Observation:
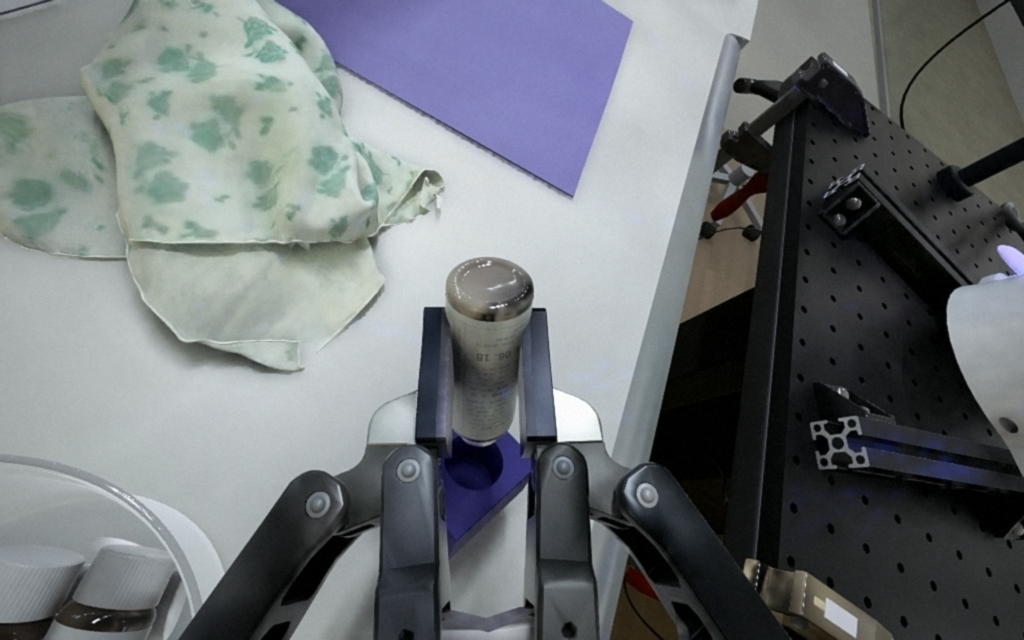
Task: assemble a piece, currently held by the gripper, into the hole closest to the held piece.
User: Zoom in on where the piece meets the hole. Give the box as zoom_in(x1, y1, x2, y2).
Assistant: zoom_in(340, 200, 710, 570)
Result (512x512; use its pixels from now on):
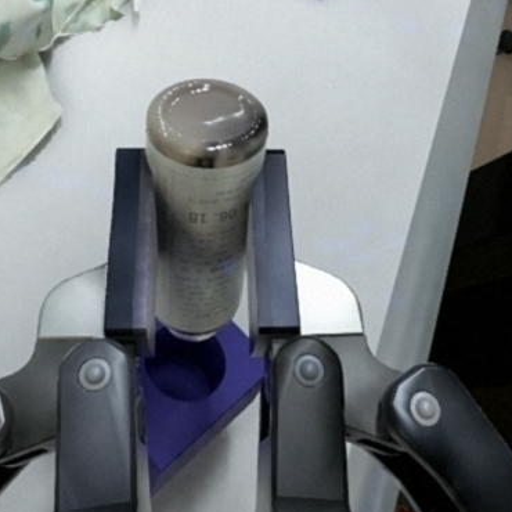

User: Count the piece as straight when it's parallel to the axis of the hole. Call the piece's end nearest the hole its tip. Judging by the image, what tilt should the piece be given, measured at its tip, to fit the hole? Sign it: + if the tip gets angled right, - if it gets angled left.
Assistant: -9.9°

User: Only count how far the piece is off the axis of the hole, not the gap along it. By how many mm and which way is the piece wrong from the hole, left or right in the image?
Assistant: 2.9 mm left

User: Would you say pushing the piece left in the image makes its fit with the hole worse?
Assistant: Yes

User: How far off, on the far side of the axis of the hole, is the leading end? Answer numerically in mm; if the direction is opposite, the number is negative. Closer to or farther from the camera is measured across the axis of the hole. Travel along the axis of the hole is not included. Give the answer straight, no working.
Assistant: 0.2

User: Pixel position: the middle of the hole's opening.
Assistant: (185, 360)

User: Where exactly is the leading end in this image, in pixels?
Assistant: (193, 314)

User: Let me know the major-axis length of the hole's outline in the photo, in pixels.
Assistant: 84

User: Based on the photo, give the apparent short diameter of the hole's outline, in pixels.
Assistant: 76

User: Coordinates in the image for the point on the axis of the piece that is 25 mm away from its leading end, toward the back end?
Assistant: (198, 257)

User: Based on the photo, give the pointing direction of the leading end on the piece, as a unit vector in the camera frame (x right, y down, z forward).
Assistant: [-0.09, 0.72, 0.69]

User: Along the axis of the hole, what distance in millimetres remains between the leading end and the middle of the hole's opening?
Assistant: 23.2 mm

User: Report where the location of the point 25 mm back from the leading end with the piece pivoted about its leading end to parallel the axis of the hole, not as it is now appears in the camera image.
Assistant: (216, 260)

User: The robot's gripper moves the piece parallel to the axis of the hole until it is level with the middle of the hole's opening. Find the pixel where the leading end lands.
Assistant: (176, 355)

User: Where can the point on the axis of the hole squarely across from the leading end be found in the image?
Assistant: (203, 319)
